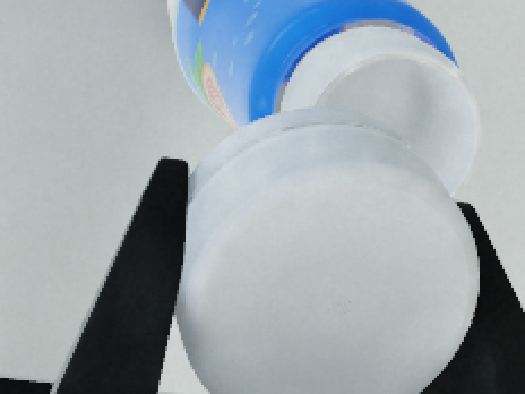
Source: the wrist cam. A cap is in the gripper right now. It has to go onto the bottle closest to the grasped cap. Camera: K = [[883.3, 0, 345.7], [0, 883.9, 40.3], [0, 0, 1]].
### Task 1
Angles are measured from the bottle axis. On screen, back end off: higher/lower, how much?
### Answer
Lower, 6°

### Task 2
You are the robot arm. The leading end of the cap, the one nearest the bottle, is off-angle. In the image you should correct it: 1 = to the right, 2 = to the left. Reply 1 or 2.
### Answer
1

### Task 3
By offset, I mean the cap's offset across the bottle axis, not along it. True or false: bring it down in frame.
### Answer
False

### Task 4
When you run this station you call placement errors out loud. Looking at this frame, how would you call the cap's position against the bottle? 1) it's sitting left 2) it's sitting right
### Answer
1

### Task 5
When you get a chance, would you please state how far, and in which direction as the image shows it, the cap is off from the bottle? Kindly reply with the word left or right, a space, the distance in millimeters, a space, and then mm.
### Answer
left 18.9 mm

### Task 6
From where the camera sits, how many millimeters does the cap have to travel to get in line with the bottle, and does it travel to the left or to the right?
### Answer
18.9 mm, to the right
